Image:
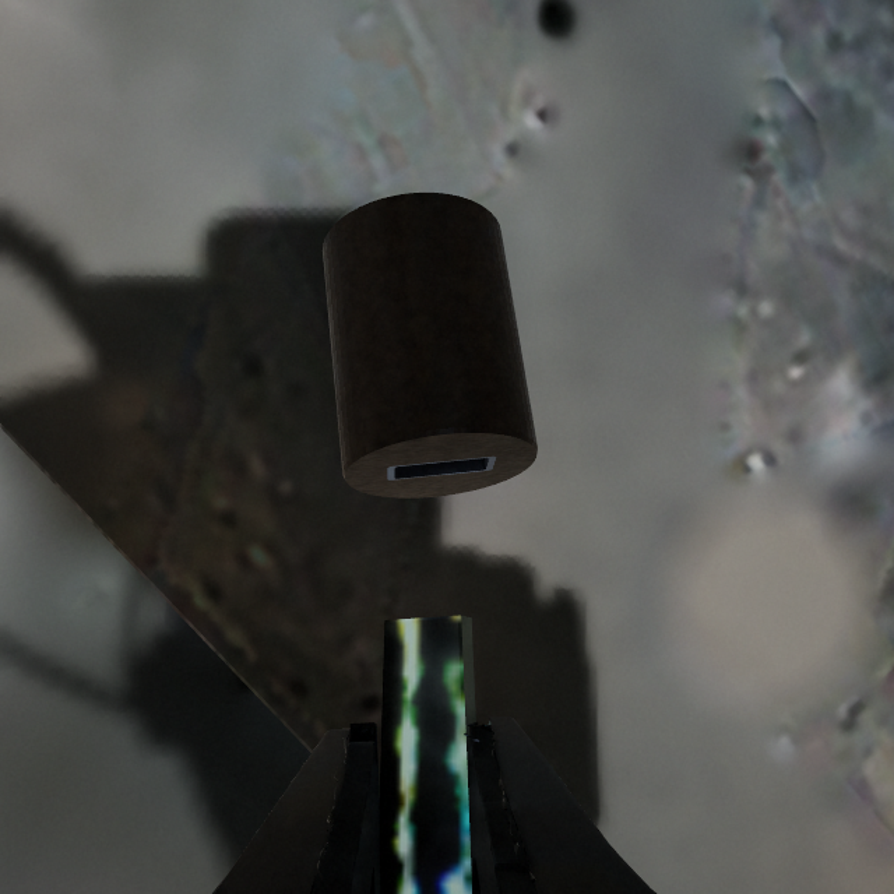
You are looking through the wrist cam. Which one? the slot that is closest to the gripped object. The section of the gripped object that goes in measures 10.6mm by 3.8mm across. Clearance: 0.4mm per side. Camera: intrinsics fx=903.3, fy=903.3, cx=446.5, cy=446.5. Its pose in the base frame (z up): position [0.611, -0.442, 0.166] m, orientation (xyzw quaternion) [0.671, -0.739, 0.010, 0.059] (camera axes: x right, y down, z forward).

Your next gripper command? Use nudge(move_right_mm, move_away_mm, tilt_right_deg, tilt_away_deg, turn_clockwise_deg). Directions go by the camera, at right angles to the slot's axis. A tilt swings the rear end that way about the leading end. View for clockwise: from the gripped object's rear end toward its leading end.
nudge(3.7, 0.5, 6, -3, 26)
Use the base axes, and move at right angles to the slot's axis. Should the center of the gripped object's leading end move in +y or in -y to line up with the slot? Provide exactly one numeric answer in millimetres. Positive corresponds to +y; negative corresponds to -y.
-3.7
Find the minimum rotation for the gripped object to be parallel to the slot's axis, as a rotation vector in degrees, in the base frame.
[3, 4, 6]
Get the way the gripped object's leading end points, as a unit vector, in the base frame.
[0.93, -0.11, -0.35]
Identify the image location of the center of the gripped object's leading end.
(428, 618)
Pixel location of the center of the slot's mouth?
(441, 468)
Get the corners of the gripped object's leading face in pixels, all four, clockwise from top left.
(383, 619), (460, 615), (472, 618), (397, 622)
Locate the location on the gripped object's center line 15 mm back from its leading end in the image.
(428, 757)
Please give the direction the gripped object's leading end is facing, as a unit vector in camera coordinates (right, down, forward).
[-0.01, -0.96, 0.29]
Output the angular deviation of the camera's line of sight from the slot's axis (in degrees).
72
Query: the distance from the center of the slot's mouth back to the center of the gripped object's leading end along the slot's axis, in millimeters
17.8
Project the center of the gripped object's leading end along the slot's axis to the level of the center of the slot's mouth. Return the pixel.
(410, 471)
